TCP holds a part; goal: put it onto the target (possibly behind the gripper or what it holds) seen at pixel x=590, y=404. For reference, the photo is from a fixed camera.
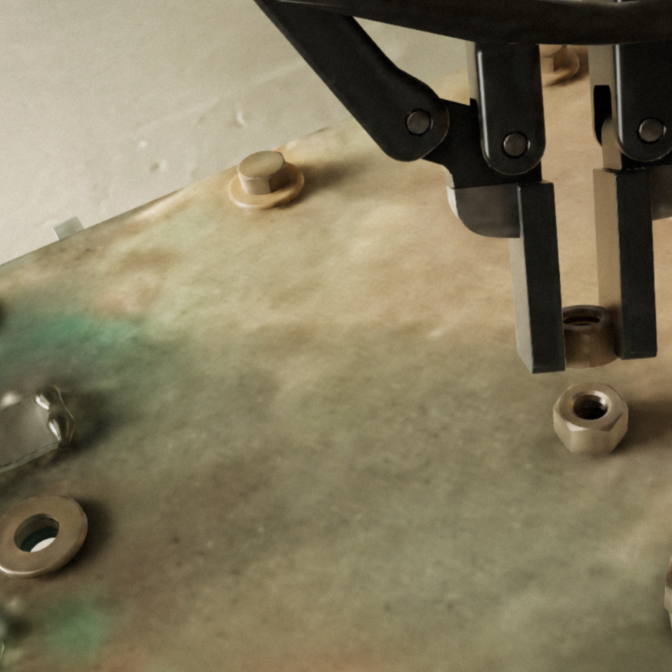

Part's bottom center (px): (582, 355)
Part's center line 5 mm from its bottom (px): (581, 333)
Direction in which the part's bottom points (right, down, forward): [0.13, 0.90, 0.41]
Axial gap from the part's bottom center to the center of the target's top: 17.9 mm
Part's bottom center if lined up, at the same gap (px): (589, 348)
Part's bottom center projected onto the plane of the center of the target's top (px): (583, 411)
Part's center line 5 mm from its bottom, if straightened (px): (582, 338)

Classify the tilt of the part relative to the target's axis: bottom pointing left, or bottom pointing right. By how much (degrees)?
Right, 1 degree

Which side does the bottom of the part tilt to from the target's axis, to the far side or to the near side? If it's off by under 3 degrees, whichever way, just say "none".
Near side

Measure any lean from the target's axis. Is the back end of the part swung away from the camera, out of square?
Yes

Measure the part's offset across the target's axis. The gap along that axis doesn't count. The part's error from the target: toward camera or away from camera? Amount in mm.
Toward camera, 2.0 mm.

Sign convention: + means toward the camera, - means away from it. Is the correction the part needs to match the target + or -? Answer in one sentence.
The correction is -.

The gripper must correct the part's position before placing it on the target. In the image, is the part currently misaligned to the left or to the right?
To the left
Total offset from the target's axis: 2.6 mm
